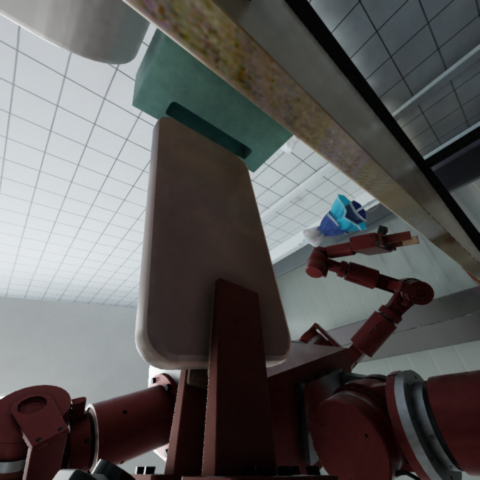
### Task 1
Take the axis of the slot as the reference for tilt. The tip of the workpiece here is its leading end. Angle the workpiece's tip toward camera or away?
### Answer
toward

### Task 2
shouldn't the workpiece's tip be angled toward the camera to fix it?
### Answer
yes

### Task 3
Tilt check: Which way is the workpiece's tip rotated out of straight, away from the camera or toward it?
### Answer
The tip is rotated 4.0° away from the camera.

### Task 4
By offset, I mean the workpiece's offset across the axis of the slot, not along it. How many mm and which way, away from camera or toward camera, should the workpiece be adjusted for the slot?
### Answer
2.9 mm away from the camera.

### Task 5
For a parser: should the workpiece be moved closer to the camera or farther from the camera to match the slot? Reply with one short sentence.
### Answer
It should be moved farther from the camera.

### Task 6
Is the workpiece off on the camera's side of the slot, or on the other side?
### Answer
the camera's side

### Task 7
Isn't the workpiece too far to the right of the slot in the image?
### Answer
No
